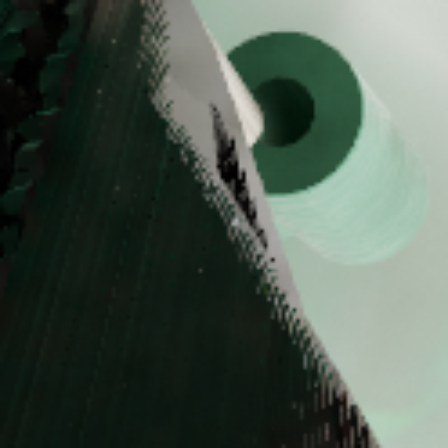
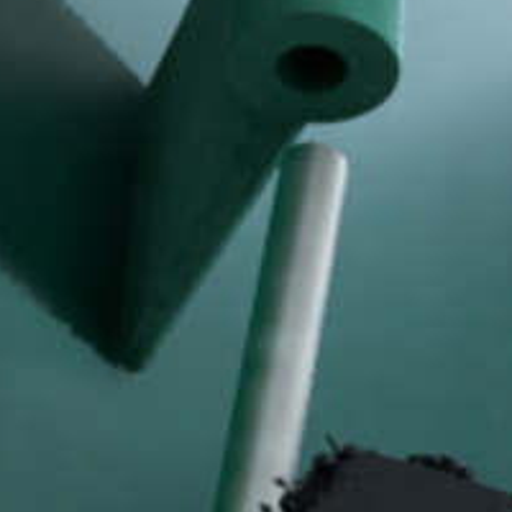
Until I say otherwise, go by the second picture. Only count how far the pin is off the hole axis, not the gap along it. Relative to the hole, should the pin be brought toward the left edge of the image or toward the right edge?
It should be brought toward the left edge.

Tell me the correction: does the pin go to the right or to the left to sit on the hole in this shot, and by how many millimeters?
To the left, 0.8 millimeters

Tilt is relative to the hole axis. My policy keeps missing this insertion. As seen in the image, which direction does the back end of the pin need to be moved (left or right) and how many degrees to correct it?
Right, 5 degrees

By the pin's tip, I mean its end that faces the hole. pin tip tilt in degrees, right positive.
5

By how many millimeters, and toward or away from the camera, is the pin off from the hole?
4.0 mm away from the camera.

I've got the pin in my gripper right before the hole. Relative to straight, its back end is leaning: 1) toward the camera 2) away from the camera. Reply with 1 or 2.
1
